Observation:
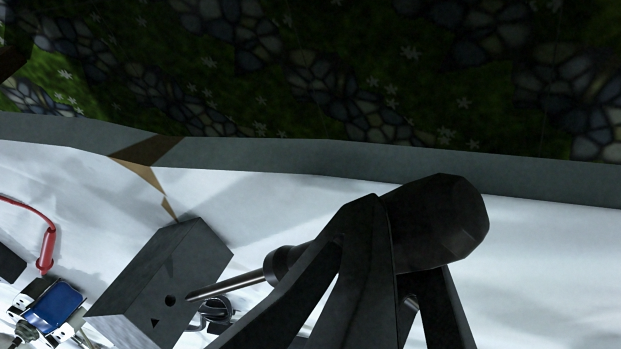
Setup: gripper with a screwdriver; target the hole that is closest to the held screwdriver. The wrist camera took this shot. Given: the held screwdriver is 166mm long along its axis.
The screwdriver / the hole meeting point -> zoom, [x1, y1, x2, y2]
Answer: [140, 249, 240, 349]
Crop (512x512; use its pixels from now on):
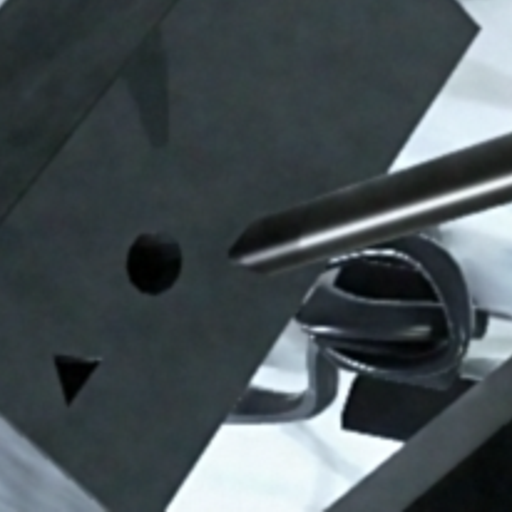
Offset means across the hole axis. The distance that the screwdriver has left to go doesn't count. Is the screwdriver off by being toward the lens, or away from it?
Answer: Away from the lens, 2.4 mm.
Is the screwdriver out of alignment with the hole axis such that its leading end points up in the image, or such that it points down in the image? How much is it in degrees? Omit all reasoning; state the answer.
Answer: down, 5°
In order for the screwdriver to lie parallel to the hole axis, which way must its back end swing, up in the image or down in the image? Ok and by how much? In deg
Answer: down, 5°
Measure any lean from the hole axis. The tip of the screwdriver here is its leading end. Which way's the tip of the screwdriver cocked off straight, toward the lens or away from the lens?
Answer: Away
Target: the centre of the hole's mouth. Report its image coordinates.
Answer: (154, 262)
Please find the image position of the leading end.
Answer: (236, 255)
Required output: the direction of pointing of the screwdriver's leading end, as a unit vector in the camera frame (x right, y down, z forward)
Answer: [-0.64, 0.34, 0.69]
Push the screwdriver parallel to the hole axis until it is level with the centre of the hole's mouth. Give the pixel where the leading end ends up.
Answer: (174, 261)
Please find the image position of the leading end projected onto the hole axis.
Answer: (216, 255)
